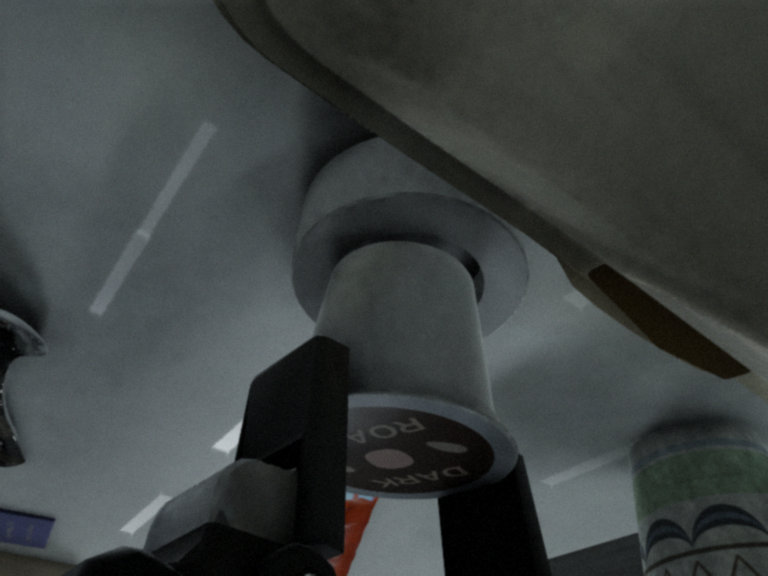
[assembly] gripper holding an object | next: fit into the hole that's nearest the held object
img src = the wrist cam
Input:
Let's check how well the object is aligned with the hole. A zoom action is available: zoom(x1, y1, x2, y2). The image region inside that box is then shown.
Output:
zoom(210, 100, 660, 550)
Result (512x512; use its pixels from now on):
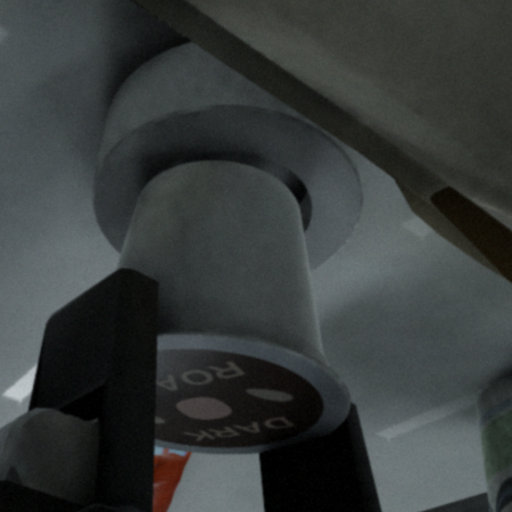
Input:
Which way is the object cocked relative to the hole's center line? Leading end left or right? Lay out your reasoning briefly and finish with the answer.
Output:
Leading end at (217, 217)
30 mm back along its center line: (209, 335)
If it were straight, that would be at (215, 331)
The difference has a component of 5.6 px left
At about 5.14 px/mm, that's 5.6 / 5.14 = 1.1 mm
Its tail end leans asin(1.1 / 30) = 2° that way, so its leading end points right
=> right
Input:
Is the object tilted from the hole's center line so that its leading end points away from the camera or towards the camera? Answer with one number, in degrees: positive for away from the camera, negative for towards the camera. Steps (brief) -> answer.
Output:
If it were straight, the object would be seen about 48° from end-on
It's seen about 50° from end-on
Its tail end leans 50 - 48 = 2° away from the camera, so its leading end points towards the camera
=> -2
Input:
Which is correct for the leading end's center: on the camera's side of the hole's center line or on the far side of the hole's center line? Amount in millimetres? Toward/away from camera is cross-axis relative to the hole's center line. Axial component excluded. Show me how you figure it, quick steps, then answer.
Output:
Leading end at (217, 217), hole at (225, 213)
Gap along the axis ≈ 4.0 mm
Pushed straight in, it lands at (218, 204)
Its miss has a component of 9.7 px towards the camera
Scale that way ≈ 2.94 px/mm
Offset = 9.7 / 2.94 = 3.3 mm
=> camera's side, 3.3 mm
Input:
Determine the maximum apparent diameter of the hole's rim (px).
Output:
171 px
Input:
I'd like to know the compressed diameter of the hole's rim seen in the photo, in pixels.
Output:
115 px
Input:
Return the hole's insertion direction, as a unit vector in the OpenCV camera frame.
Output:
[0.04, -0.74, 0.67]
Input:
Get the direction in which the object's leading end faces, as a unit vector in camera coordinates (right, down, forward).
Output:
[0.07, -0.76, 0.64]
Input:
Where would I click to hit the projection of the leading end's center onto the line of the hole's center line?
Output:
(225, 226)
